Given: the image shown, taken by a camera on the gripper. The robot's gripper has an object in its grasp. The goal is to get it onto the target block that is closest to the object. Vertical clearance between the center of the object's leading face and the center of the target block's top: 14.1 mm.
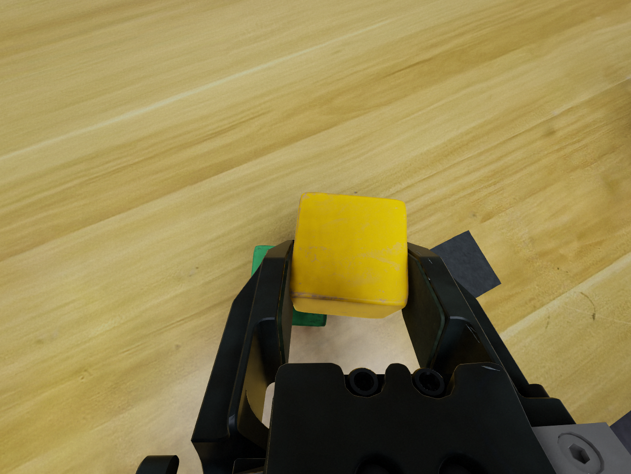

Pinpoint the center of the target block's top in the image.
(289,284)
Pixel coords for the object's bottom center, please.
(341,272)
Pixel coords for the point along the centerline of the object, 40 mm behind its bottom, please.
(351,243)
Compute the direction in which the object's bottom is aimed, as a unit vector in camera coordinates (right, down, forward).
[-0.01, 0.36, 0.93]
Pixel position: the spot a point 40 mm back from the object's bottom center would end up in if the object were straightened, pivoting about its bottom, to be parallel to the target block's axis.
(357,254)
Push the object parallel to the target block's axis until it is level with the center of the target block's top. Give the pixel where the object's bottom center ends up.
(337,276)
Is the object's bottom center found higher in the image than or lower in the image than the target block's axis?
Higher
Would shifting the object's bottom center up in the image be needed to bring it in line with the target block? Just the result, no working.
No
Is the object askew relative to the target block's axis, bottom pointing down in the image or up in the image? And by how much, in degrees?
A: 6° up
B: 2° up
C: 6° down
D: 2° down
C
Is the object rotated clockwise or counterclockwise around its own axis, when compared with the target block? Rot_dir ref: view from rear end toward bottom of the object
Clockwise
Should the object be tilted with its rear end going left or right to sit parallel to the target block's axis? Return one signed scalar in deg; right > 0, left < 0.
3
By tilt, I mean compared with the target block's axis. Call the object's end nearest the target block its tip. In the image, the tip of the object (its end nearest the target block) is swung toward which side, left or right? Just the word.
right
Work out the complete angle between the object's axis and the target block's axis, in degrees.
6°
